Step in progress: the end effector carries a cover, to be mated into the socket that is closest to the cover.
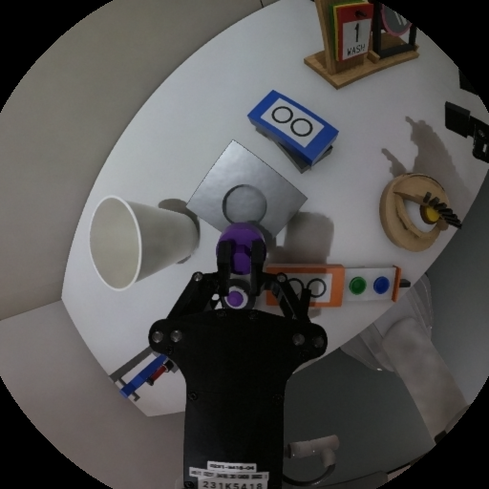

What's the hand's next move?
Move the cover 26.2 mm towards the camera. Then push it straight in.
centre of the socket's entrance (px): (244,206)
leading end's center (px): (241,244)
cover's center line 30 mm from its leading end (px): (240,260)
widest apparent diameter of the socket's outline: 45 px
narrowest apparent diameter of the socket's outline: 43 px
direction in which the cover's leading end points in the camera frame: [0.01, -0.38, 0.93]
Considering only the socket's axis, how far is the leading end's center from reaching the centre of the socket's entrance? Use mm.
Hard to tell from nearly end-on: roughly 11 to 30 mm. A side view would settle it.
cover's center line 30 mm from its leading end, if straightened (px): (240,261)
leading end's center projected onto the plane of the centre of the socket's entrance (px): (242,233)
